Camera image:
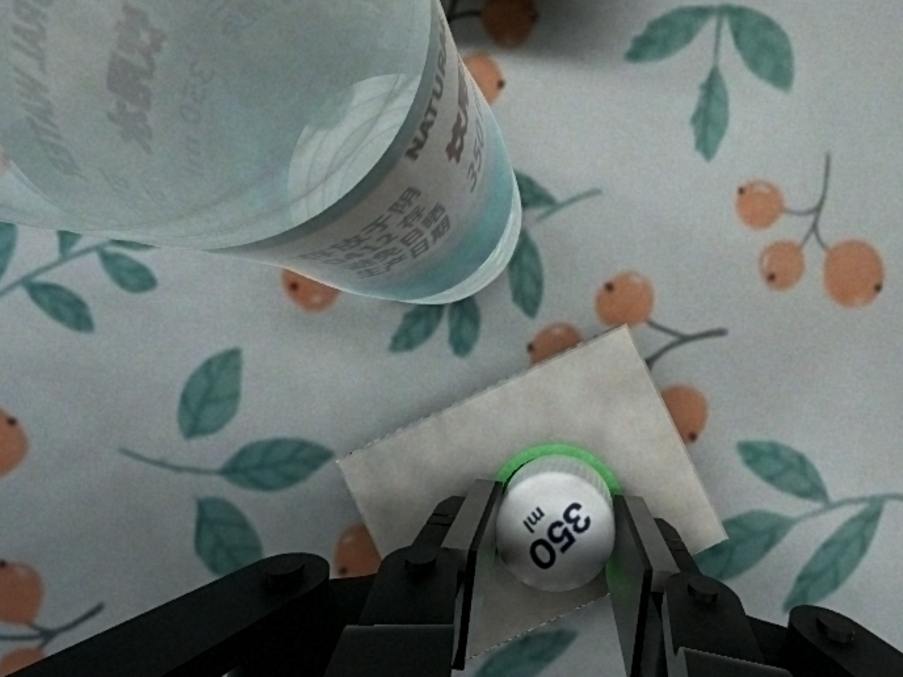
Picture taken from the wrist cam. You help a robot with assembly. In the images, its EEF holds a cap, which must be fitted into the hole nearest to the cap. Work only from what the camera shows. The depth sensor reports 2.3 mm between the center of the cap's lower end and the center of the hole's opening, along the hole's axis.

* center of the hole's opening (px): [555, 513]
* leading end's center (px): [557, 508]
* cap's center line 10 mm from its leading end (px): [555, 525]
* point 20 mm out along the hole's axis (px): [552, 548]
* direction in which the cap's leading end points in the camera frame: [0.03, -0.04, 1.00]
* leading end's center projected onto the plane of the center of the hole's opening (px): [557, 504]
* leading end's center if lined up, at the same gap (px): [554, 517]

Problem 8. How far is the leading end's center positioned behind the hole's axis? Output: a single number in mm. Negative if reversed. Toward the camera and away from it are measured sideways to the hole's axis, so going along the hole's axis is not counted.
-2.5

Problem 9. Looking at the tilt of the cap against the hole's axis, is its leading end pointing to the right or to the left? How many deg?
right, 1 deg

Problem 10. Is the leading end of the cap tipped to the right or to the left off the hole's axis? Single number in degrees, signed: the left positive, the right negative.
-1
